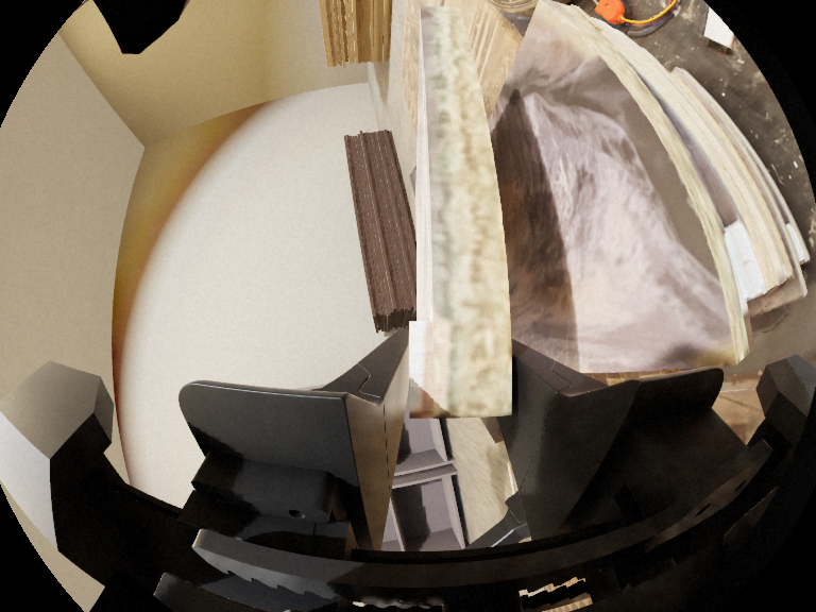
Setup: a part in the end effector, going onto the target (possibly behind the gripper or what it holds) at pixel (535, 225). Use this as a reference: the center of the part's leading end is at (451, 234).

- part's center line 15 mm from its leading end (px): (428, 233)
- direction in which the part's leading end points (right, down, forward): [1.00, 0.00, -0.01]
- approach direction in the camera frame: [0.98, -0.18, 0.11]
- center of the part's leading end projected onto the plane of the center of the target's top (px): (518, 226)
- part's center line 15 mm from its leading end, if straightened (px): (428, 237)
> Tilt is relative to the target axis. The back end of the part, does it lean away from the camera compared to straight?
Yes
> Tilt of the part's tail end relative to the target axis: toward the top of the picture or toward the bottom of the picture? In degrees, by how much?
9 degrees up
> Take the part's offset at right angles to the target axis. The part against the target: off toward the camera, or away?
away
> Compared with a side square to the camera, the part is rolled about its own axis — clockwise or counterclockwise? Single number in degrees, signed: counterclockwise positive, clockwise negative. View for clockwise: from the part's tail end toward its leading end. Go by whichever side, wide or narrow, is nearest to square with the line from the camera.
23
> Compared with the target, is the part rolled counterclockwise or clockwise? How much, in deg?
1 degree clockwise
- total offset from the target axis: 22.4 mm
